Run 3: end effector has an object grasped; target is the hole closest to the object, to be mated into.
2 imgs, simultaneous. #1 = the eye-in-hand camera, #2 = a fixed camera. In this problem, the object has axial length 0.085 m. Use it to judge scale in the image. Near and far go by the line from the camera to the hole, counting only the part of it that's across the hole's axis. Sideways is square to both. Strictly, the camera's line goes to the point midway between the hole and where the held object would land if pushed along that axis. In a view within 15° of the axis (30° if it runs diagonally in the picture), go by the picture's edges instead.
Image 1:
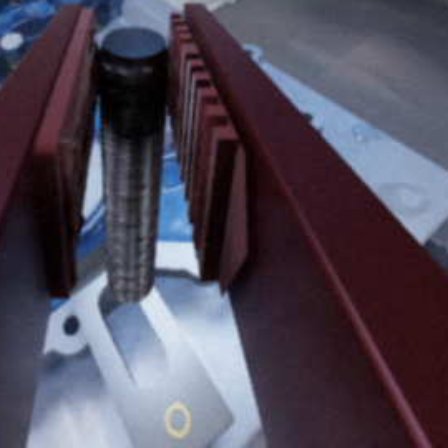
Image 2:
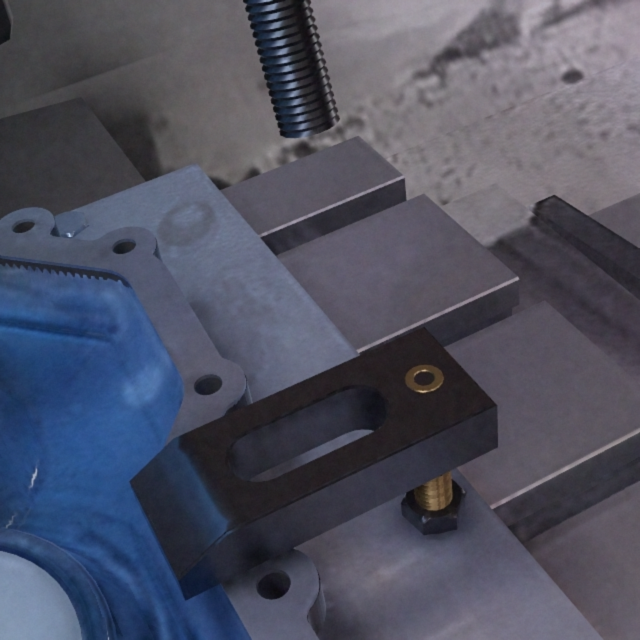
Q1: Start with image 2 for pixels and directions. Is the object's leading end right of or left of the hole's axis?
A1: Right
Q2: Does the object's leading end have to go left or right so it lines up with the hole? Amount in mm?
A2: 13.4 mm left
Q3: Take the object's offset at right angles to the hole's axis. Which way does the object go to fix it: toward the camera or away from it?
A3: Toward the camera, 14.0 mm.
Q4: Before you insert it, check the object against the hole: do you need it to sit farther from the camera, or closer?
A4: Closer
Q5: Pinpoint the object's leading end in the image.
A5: (309, 125)
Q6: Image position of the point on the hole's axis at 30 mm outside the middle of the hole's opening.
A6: (295, 355)
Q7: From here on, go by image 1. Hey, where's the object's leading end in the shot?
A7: (130, 277)
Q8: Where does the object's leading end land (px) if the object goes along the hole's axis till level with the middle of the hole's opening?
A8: (165, 354)
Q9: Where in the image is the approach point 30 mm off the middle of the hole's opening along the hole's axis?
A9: (118, 308)
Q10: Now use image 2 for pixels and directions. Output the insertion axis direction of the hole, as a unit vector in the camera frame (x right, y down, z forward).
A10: [0.13, 0.74, 0.66]
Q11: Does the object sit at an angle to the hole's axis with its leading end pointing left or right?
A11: Right
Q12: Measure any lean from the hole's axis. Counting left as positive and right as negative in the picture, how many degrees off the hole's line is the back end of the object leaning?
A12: 5°
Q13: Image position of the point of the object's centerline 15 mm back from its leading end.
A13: (293, 64)
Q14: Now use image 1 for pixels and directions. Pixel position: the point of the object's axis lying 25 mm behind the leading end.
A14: (131, 228)
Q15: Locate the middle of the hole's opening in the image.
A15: (130, 330)
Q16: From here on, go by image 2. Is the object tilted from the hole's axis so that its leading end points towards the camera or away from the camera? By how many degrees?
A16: 12 deg towards
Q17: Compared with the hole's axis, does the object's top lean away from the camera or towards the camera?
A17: Away
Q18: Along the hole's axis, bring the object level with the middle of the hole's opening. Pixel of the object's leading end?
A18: (350, 388)
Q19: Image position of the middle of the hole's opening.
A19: (310, 431)
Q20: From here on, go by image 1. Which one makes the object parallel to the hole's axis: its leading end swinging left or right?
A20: Right
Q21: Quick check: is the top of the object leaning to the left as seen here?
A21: No.
